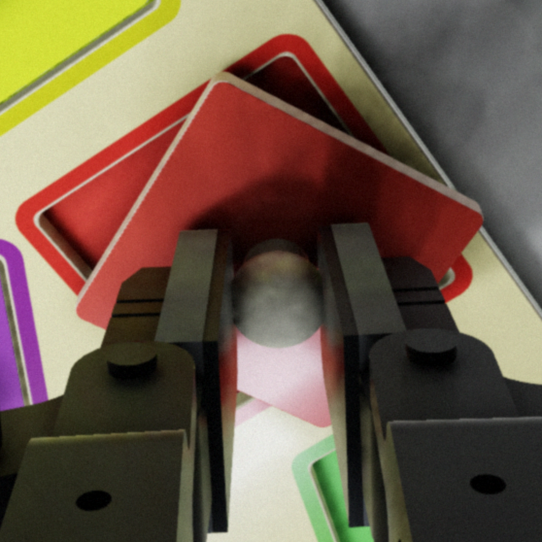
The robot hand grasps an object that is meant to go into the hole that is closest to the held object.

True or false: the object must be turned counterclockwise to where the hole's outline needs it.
False

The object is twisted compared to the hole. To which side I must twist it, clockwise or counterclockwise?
Clockwise

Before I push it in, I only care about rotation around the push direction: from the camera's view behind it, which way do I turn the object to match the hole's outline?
Clockwise

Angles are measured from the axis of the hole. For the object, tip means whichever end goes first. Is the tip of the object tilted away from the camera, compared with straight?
No

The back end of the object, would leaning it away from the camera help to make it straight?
No

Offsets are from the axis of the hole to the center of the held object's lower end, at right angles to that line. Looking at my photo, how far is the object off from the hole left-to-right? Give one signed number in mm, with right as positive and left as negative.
+3.9 mm

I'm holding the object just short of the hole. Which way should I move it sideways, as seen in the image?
Left.

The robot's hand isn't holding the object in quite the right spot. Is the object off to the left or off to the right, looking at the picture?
It's off to the right.
